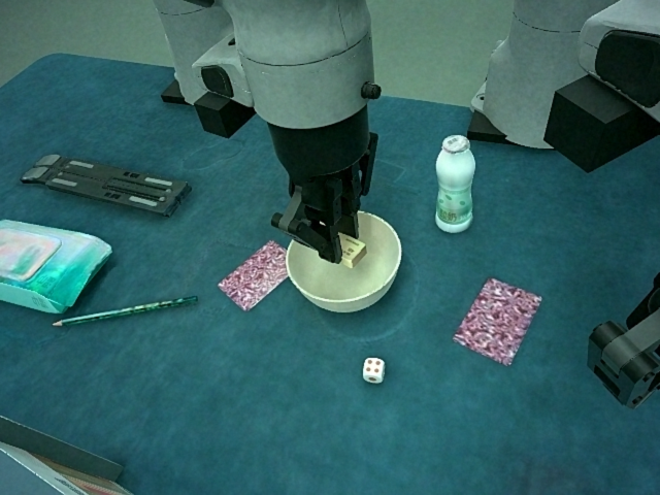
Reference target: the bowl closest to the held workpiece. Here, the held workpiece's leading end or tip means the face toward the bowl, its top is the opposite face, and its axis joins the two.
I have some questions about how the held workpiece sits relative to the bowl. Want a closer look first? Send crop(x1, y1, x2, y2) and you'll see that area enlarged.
crop(250, 120, 460, 330)
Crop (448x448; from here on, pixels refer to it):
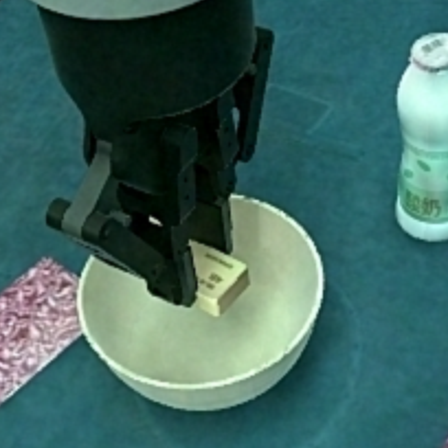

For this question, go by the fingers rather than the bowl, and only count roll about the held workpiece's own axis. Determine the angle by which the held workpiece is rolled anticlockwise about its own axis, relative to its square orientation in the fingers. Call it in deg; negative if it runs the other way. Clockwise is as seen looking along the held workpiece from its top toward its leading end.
-7

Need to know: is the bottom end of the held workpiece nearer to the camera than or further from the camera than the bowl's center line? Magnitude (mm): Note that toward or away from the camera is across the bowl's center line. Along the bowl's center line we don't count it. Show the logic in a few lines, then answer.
Leading end at (199, 282), bowl at (198, 283)
Gap along the axis ≈ 2.2 mm
Pushed straight in, it lands at (199, 285)
Its miss has a component of 2.5 px nearer to the camera
Scale that way ≈ 1.66 px/mm
Offset = 2.5 / 1.66 = 1.5 mm
Final answer: nearer, 1.5 mm

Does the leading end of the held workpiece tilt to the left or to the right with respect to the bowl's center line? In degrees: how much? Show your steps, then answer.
Leading end at (199, 282)
10 mm back along its center line: (196, 268)
If it were straight, that would be at (196, 268)
The difference has a component of 0.2 px to the left
At about 2.19 px/mm, that's 0.2 / 2.19 = 0.1 mm
Its top leans asin(0.1 / 10) = 1° that way, so its leading end points to the right
Final answer: right, 1°
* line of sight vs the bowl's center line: 39°
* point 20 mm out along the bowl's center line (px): (192, 255)
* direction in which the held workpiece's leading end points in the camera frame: [0.16, 0.64, 0.75]
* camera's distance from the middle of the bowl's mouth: 48.8 cm
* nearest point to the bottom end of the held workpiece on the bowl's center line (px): (197, 280)
